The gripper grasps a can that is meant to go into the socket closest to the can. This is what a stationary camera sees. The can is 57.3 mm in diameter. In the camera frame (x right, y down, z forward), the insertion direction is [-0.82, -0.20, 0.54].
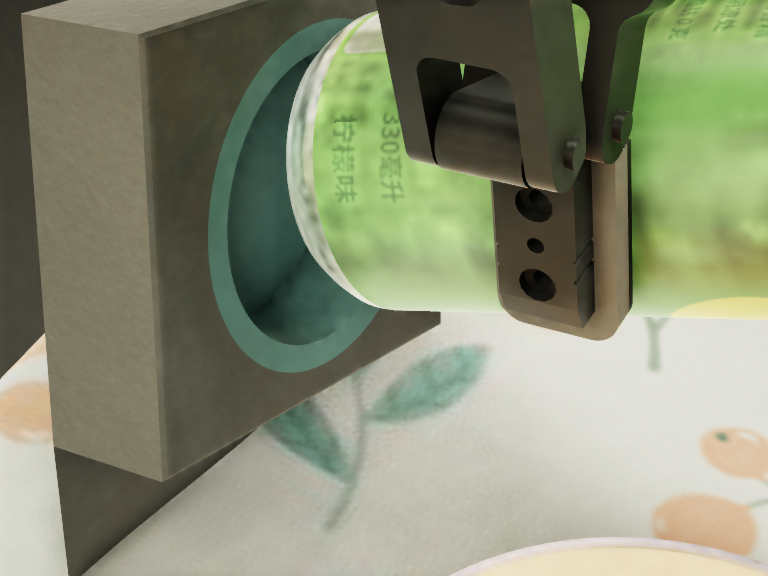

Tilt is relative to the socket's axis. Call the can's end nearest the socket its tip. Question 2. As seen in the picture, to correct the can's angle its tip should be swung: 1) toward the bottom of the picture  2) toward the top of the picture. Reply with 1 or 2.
2
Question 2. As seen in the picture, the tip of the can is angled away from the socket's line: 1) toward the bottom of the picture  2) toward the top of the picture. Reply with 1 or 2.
1
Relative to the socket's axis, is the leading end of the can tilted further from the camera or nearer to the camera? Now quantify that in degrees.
further, 1 deg
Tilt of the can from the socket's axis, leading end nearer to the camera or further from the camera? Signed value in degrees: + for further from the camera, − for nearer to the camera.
1
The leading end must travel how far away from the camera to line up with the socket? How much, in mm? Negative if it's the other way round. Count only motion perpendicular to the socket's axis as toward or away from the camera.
-3.0
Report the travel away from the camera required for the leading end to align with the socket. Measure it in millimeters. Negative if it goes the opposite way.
-3.0
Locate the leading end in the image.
(359, 160)
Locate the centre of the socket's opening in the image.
(322, 197)
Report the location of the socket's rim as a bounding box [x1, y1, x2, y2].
[227, 46, 408, 344]
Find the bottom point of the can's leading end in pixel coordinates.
(352, 290)
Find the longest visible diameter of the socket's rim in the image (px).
302 px
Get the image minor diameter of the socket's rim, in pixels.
172 px
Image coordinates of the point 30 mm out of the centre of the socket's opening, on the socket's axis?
(452, 226)
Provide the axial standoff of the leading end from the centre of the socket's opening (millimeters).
4.6 mm
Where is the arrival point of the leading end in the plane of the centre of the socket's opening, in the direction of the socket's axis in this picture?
(340, 157)
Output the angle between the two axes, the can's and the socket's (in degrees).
11 deg
